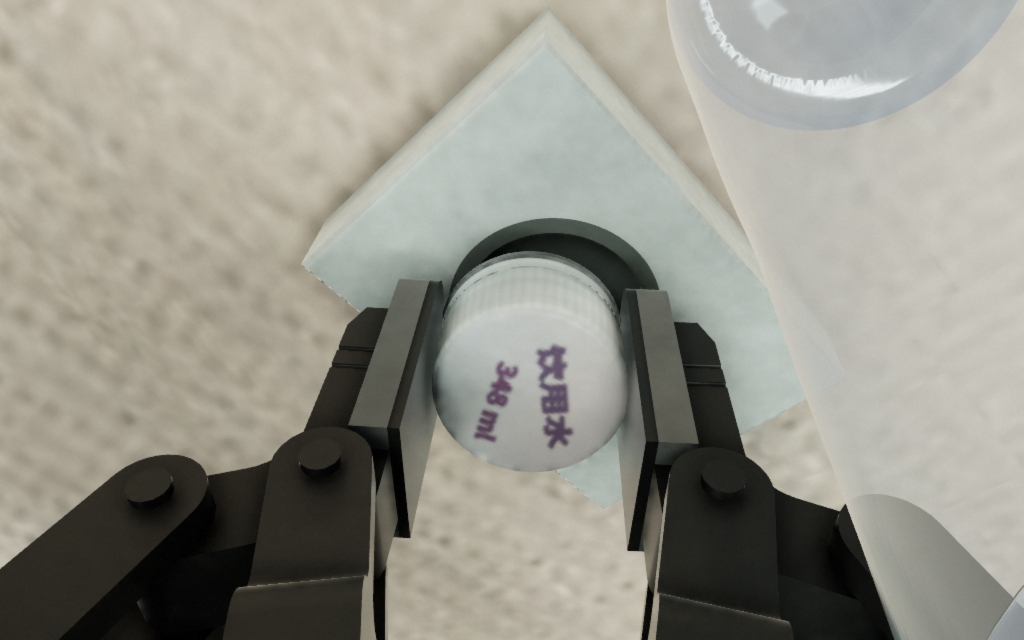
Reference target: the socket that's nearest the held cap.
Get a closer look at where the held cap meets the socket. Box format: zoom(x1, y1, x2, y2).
zoom(290, 20, 740, 470)
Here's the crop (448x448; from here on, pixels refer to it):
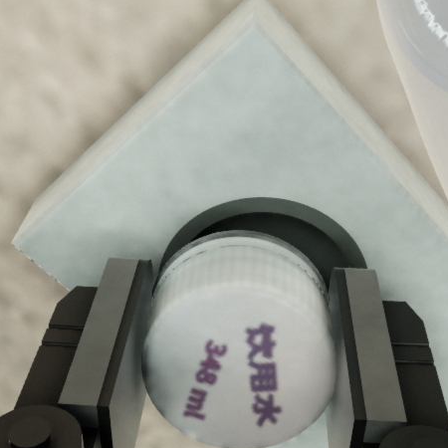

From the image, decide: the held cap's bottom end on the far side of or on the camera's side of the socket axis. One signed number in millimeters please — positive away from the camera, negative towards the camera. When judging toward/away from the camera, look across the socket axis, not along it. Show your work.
Leading end at (239, 313), socket at (262, 290)
Gap along the axis ≈ 9.6 mm
Pushed straight in, it lands at (242, 282)
Its miss has a component of 7.0 px towards the camera
Scale that way ≈ 4.43 px/mm
Offset = 7.0 / 4.43 = 1.6 mm
So: -1.6

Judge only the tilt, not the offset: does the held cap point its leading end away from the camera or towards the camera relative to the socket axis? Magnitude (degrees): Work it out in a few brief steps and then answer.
If it were straight, the held cap would be seen about 37° from end-on
It's seen about 28° from end-on
Its back end leans 37 - 28 = 9° towards the camera, so its leading end points away from the camera
So: 9° away

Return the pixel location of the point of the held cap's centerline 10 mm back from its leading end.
(237, 342)

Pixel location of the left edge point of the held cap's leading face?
(150, 307)

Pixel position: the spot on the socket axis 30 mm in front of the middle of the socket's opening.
(256, 403)

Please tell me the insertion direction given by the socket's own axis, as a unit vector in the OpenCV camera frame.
[0.08, -0.59, 0.81]
